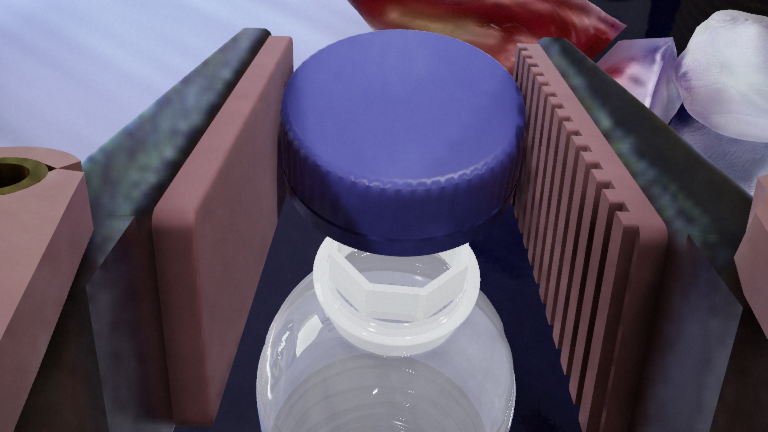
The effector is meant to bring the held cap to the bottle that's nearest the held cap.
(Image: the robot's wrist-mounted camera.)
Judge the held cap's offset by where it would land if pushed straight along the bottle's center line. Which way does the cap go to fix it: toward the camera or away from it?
Away from the camera, 13.5 mm.
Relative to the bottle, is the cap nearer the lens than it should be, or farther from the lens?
Nearer
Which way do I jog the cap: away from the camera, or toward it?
away
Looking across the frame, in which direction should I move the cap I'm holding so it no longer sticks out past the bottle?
To the right.
